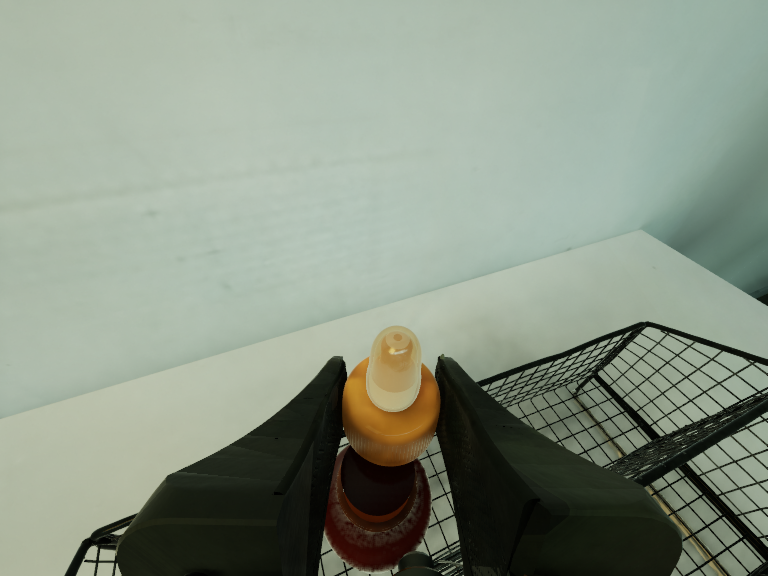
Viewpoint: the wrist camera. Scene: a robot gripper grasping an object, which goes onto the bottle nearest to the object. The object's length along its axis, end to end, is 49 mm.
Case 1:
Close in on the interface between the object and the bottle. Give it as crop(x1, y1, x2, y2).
crop(200, 286, 490, 576)
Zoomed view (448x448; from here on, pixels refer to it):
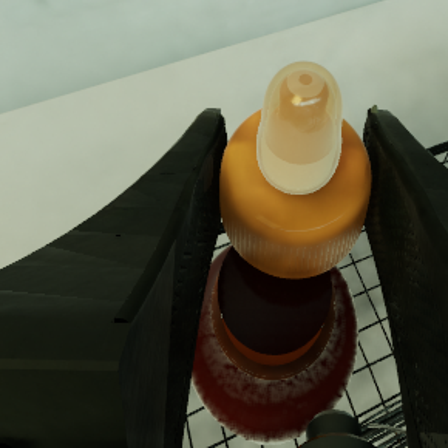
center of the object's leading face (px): [292, 199]
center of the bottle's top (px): [274, 283]
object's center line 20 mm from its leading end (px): [295, 157]
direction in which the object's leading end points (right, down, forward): [-0.02, 0.70, 0.71]
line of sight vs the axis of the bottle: 13°
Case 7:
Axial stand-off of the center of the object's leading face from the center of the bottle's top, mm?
Can't tell exactly when looking along the axis: about 5 to 18 mm. A side view would help.
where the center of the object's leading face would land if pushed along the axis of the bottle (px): [291, 209]
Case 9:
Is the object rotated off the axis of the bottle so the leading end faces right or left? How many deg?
0°
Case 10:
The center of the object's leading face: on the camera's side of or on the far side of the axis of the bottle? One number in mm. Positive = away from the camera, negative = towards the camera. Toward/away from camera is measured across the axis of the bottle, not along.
16
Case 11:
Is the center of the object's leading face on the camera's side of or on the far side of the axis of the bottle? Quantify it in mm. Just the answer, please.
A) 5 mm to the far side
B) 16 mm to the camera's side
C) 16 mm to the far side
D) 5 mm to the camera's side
C
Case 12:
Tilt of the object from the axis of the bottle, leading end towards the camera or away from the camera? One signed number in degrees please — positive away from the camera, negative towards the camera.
-1
